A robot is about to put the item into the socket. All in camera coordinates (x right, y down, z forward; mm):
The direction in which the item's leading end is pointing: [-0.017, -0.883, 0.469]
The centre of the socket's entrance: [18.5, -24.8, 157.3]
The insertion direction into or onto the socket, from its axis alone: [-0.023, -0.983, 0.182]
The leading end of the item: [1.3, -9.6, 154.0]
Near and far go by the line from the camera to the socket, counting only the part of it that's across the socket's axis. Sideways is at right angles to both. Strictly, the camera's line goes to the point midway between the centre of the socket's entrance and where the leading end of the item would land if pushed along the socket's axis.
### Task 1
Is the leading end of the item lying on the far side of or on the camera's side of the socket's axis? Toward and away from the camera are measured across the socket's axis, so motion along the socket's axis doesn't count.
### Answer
Camera's side

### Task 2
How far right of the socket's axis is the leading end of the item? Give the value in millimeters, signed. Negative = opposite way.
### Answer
-18

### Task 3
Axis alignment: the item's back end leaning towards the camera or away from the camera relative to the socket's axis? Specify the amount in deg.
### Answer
17° towards

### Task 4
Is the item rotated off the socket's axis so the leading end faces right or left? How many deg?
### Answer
1° left
